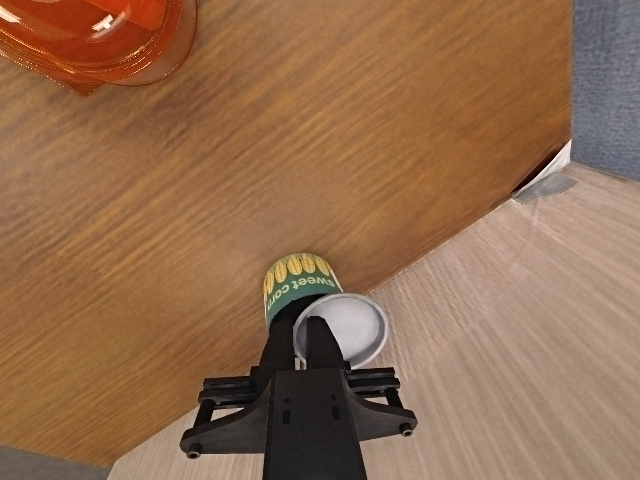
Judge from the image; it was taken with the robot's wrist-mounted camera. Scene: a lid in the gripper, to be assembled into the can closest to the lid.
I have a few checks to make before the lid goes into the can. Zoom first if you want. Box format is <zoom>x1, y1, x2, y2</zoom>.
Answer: <zoom>250, 210, 460, 420</zoom>
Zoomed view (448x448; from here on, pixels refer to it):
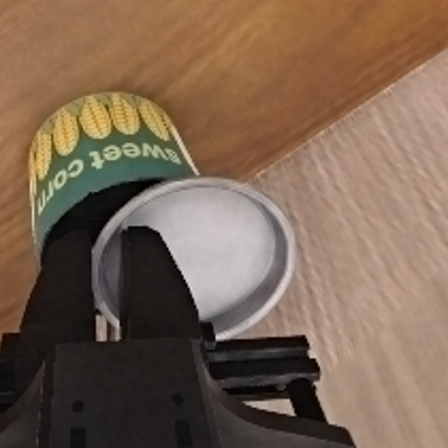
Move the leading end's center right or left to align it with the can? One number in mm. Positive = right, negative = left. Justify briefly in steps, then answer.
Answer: Leading end at (190, 251), can at (132, 250)
Gap along the axis ≈ 9.1 mm
Pushed straight in, it lands at (181, 231)
Its miss has a component of 52.9 px right
Scale that way ≈ 2.91 px/mm
Offset = 52.9 / 2.91 = 18.2 mm
Answer: -18.2
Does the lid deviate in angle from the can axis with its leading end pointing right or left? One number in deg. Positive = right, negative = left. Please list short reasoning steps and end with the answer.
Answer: Leading end at (190, 251)
10 mm back along its center line: (196, 273)
If it were straight, that would be at (200, 275)
The difference has a component of 2.9 px left
At about 3.18 px/mm, that's 2.9 / 3.18 = 0.9 mm
Its tail end leans asin(0.9 / 10) = 5° that way, so its leading end points right
Answer: 5
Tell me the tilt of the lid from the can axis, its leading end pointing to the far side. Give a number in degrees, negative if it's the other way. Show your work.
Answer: Leading end at (190, 251)
10 mm back along its center line: (196, 273)
If it were straight, that would be at (200, 275)
The difference has a component of 3.1 px to the near side
At about 2.08 px/mm, that's 3.1 / 2.08 = 1.5 mm
Its tail end leans asin(1.5 / 10) = 9° that way, so its leading end points to the far side
Answer: 9
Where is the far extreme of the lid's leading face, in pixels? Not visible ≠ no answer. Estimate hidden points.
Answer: (209, 315)
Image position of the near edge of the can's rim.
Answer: (106, 185)
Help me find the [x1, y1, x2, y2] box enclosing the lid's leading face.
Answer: [100, 174, 276, 320]
